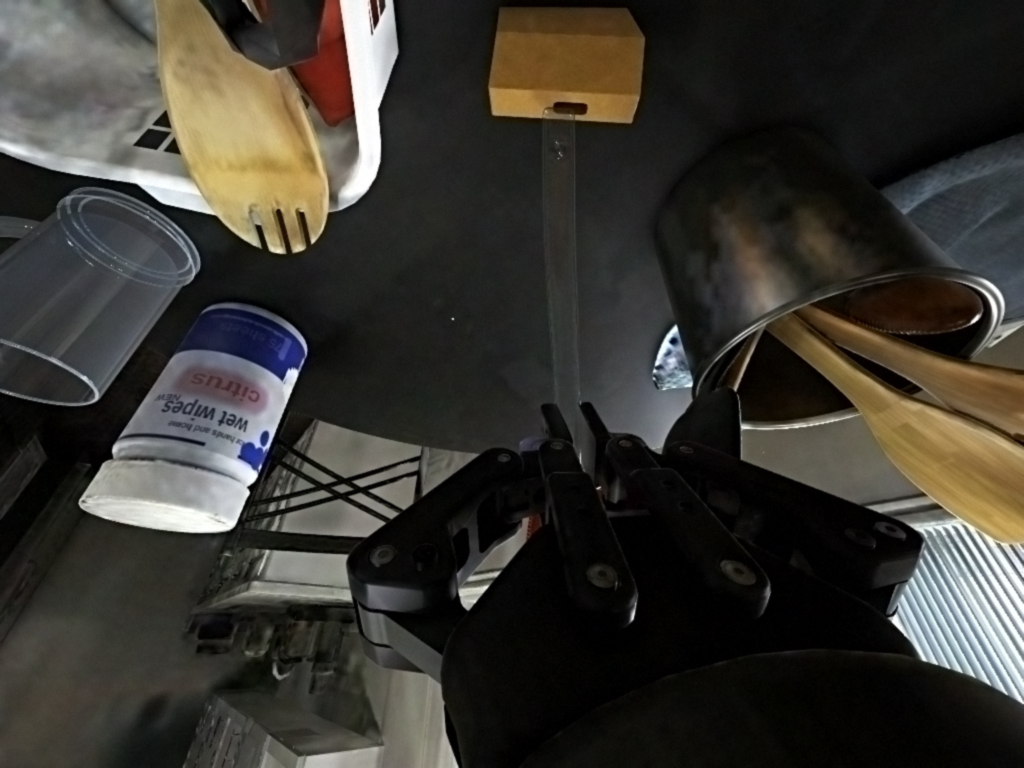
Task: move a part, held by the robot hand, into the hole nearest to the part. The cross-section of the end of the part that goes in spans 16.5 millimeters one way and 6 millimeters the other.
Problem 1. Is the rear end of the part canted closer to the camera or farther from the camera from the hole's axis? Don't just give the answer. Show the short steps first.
If it were straight, the part would be seen about 45° from end-on
It's seen about 48° from end-on
Its rear end leans 48 - 45 = 3° farther from the camera, so its leading end points closer to the camera
Final answer: Farther
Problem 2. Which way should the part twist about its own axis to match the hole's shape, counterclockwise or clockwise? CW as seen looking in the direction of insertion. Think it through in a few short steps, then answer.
Across its leading end, its midline runs from [543, 109] to [574, 111]
Matched to the hole, that would run from [542, 111] to [574, 109]
So it's rolled about 7° clockwise
Final answer: Counterclockwise
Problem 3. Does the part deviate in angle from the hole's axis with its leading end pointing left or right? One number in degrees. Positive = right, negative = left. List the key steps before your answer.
Leading end at [558, 110]
50 mm back along its center line: [560, 207]
If it were straight, that would be at [547, 203]
The difference has a component of 13.1 px right
At about 2.11 px/mm, that's 13.1 / 2.11 = 6.2 mm
Its rear end leans asin(6.2 / 50) = 7° that way, so its leading end points left
Final answer: -7
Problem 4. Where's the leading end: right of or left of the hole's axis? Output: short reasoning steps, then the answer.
Leading end at [558, 110], hole at [570, 108]
Gap along the axis ≈ 1.5 mm
Pushed straight in, it lands at [559, 108]
Its miss has a component of 11.1 px left
Scale that way ≈ 2.04 px/mm
Offset = 11.1 / 2.04 = 5.4 mm
Final answer: Left
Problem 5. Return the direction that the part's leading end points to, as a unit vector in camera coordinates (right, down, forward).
[-0.01, -0.99, 0.10]
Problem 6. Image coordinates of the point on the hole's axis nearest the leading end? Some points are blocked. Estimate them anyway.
[569, 111]
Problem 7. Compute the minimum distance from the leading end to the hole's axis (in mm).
5.4
